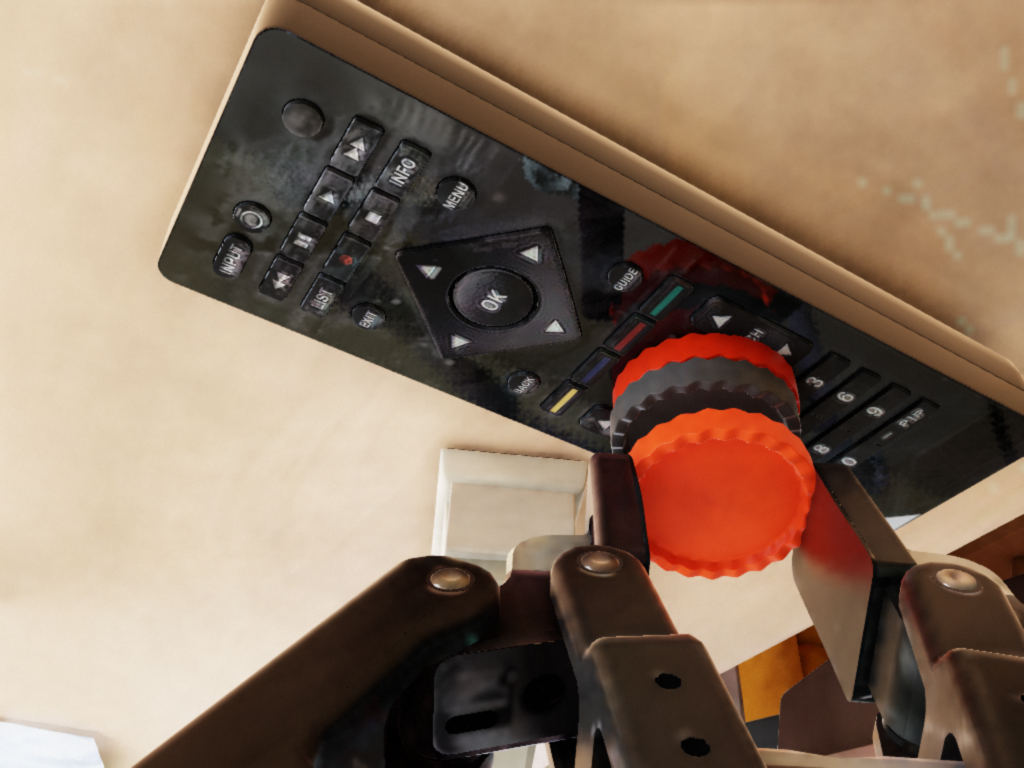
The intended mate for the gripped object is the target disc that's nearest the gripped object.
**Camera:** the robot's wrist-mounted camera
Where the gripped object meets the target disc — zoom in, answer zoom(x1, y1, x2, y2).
zoom(480, 270, 890, 680)
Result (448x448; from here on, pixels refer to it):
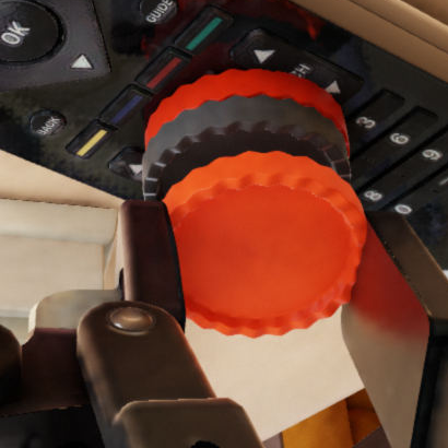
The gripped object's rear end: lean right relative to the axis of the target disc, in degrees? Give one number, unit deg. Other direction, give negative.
+2
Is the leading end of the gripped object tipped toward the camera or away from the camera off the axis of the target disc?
away
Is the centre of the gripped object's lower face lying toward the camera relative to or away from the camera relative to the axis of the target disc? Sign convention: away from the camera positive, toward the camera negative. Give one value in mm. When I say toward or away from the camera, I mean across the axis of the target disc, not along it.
0
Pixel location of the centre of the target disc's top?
(245, 190)
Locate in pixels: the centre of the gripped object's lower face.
(255, 234)
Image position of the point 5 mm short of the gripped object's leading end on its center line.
(259, 256)
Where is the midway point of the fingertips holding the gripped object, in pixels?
(253, 261)
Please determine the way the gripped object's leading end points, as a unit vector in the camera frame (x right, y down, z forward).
[0.05, -0.58, 0.82]
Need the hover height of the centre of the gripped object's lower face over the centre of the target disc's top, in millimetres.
9 mm
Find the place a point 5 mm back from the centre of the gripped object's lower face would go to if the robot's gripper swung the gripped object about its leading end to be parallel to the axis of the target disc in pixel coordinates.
(258, 261)
